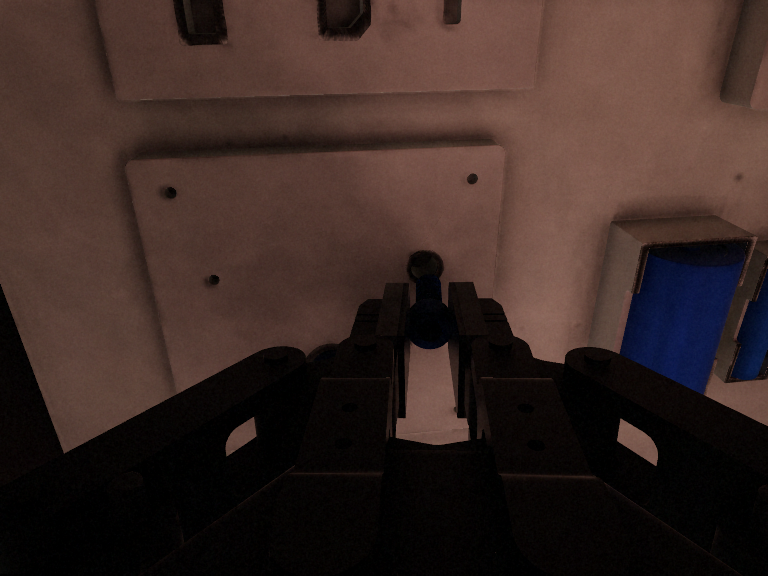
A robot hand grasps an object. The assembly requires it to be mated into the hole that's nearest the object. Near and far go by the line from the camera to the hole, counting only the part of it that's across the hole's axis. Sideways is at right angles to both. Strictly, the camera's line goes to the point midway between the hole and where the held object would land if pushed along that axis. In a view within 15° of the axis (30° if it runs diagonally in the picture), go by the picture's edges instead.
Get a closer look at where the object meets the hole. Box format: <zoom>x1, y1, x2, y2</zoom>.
<zoom>370, 220, 480, 330</zoom>
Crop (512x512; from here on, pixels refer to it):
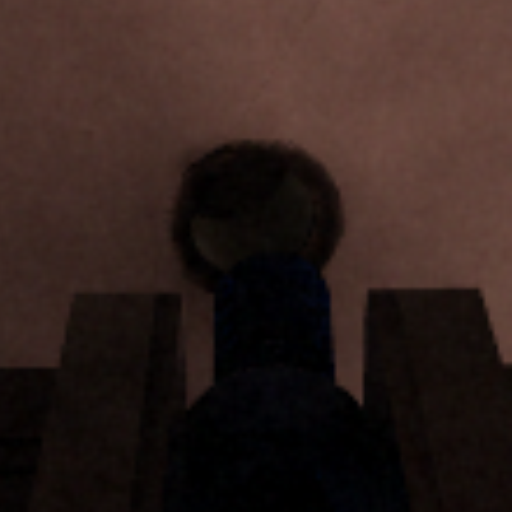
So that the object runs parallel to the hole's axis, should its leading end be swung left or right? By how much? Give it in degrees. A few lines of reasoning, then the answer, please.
Leading end at (271, 299)
20 mm back along its center line: (275, 449)
If it were straight, that would be at (333, 441)
The difference has a component of 56.4 px left
At about 15.87 px/mm, that's 56.4 / 15.87 = 3.6 mm
Its tail end leans asin(3.6 / 20) = 10° that way, so its leading end points right
So: Left, 10°
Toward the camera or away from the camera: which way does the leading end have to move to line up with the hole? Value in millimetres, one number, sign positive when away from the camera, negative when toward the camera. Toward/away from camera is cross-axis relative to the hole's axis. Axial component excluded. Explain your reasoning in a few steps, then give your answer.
Leading end at (271, 299), hole at (254, 221)
Gap along the axis ≈ 4.2 mm
Pushed straight in, it lands at (260, 273)
Its miss has a component of 50.0 px away from the camera
Scale that way ≈ 12.42 px/mm
Offset = 50.0 / 12.42 = 4.0 mm
So: -4.0
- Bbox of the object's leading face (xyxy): [213, 248, 329, 350]
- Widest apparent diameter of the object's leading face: 117 px
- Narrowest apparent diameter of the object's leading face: 102 px
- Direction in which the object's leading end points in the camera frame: [0.06, -0.48, 0.88]
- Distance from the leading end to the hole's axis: 4.2 mm
